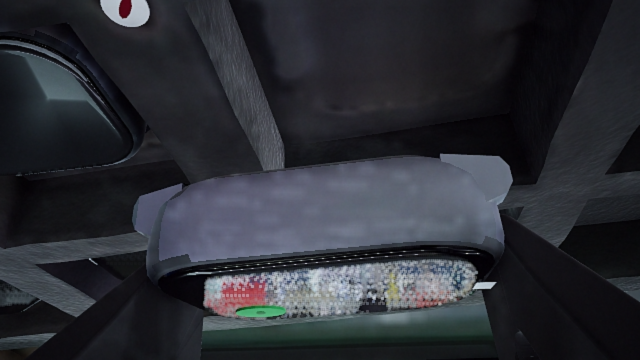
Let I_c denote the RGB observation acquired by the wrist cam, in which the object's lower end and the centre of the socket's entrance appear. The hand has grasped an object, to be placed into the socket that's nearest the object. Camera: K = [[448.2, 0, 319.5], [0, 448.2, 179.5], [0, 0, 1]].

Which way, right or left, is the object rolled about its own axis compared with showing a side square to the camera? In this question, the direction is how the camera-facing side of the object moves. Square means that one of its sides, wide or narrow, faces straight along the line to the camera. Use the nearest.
Left
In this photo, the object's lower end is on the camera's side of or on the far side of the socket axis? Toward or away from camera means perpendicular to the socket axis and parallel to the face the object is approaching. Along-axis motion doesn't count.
Camera's side
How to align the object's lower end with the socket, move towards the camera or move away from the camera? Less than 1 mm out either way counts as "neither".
Away
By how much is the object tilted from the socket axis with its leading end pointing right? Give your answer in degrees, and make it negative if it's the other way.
1
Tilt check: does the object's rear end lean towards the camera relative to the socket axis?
No
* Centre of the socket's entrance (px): [405, 116]
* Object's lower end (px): [325, 204]
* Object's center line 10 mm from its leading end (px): [329, 267]
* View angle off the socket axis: 50°
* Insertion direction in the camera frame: [-0.05, -0.83, 0.56]
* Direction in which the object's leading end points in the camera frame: [-0.04, -0.90, 0.44]
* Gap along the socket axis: 17.9 mm
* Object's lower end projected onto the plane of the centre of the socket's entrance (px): [320, 117]
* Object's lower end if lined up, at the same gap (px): [422, 202]
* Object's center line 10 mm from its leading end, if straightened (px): [329, 264]
